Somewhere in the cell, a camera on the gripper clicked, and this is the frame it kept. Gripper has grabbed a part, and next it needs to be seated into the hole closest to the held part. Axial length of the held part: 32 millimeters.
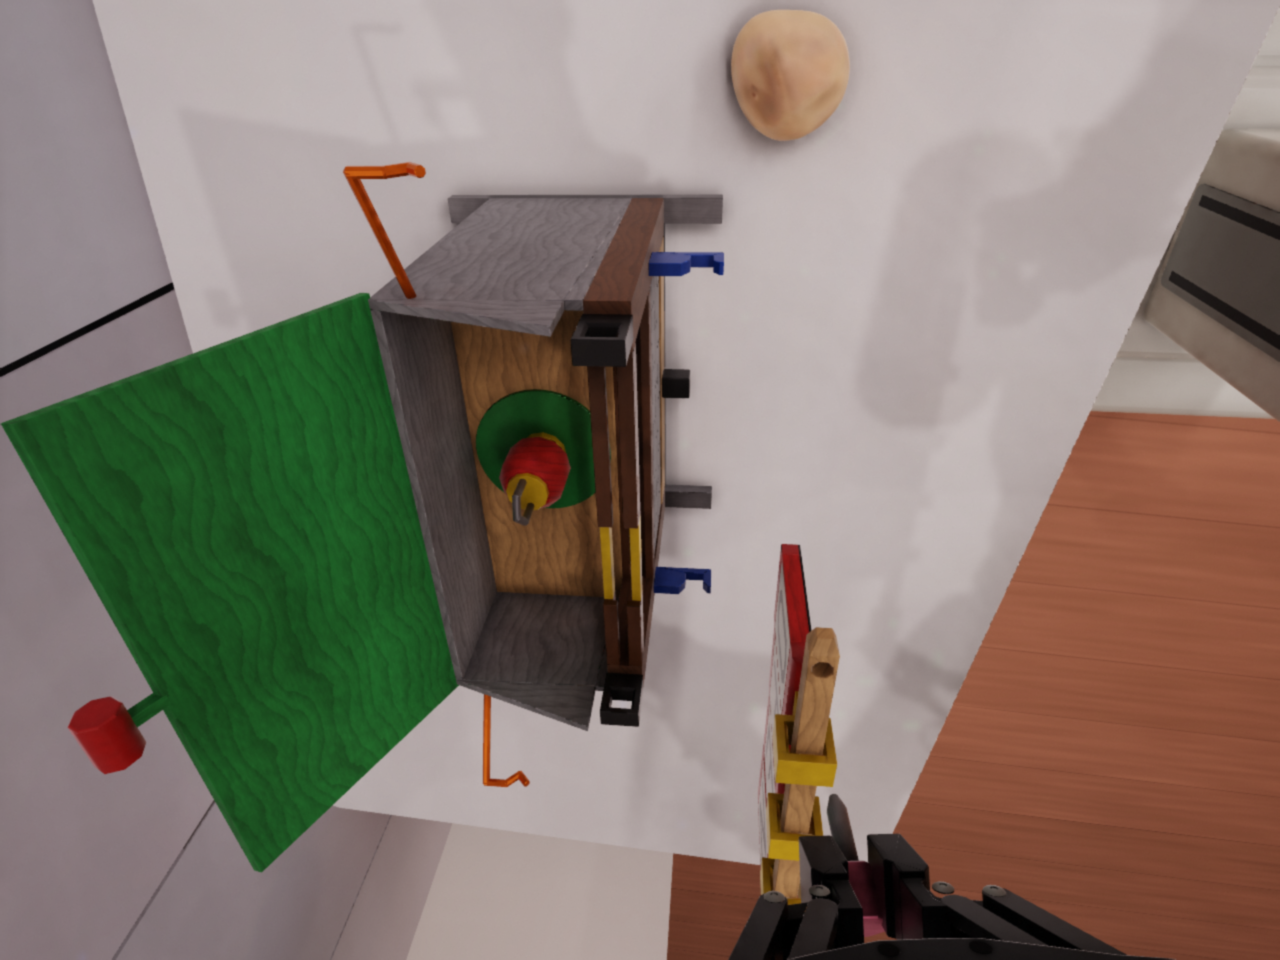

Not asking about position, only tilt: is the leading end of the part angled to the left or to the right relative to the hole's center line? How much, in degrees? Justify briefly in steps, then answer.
Leading end at (833, 795)
20 mm back along its center line: (850, 874)
If it were straight, that would be at (843, 868)
The difference has a component of 6.7 px to the right
At about 4.17 px/mm, that's 6.7 / 4.17 = 1.6 mm
Its tail end leans asin(1.6 / 20) = 5° that way, so its leading end points to the left
Answer: 5° left
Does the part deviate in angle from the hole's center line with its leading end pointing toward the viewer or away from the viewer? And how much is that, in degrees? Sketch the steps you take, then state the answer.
Leading end at (833, 795)
20 mm back along its center line: (850, 874)
If it were straight, that would be at (843, 868)
The difference has a component of 7.2 px away from the viewer
At about 2.26 px/mm, that's 7.2 / 2.26 = 3.2 mm
Its tail end leans asin(3.2 / 20) = 9° that way, so its leading end points toward the viewer
Answer: 9° toward
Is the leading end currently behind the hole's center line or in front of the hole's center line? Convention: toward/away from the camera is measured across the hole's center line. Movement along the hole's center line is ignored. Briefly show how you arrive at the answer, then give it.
Leading end at (833, 795), hole at (822, 670)
Gap along the axis ≈ 35.3 mm
Pushed straight in, it lands at (819, 691)
Its miss has a component of 21.0 px away from the viewer
Scale that way ≈ 2.27 px/mm
Offset = 21.0 / 2.27 = 9.3 mm
Answer: Behind
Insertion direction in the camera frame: [0.10, -0.54, 0.83]
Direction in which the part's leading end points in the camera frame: [-0.02, -0.66, 0.75]
